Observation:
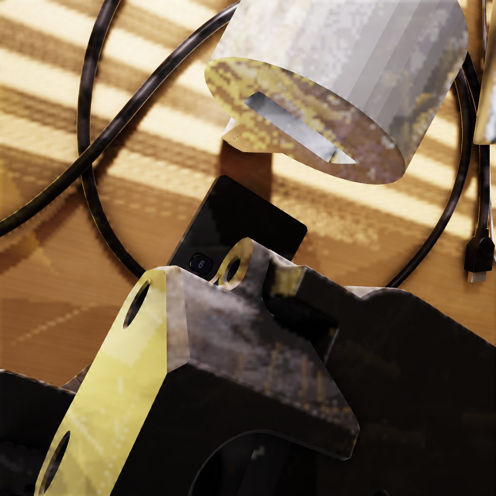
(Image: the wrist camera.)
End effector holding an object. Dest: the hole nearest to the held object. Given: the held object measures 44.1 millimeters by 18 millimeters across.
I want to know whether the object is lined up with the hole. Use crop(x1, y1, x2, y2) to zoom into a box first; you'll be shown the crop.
crop(110, 30, 370, 290)
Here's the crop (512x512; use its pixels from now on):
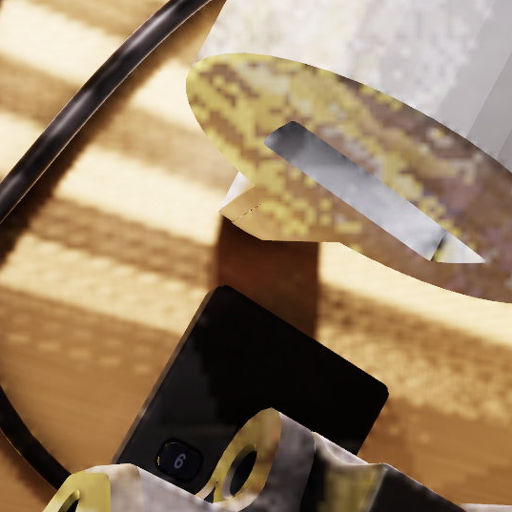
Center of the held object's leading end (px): (298,337)
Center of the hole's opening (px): (373,200)
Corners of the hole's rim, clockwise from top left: (256,139), (296,118), (491,262), (433,264)
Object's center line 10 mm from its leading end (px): (276,377)
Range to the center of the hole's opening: 15.4 cm
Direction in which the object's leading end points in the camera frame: [0.48, -0.87, 0.07]
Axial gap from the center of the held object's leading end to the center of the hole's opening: 28.3 mm
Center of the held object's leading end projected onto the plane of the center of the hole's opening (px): (360,222)
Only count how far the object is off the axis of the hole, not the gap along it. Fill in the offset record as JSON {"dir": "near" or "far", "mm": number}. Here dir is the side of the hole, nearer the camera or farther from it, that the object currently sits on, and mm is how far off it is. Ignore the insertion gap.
{"dir": "far", "mm": 17.2}
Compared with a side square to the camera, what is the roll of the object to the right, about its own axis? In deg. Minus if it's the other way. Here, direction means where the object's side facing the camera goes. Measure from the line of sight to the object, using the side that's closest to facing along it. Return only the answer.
+15
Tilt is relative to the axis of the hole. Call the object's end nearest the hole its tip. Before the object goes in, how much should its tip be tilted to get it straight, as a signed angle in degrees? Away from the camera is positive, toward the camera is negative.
-4°
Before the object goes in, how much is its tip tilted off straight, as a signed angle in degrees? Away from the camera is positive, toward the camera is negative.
+4°
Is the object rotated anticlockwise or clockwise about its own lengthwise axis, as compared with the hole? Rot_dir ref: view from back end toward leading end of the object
Anticlockwise
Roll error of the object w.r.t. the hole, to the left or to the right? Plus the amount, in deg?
6° left
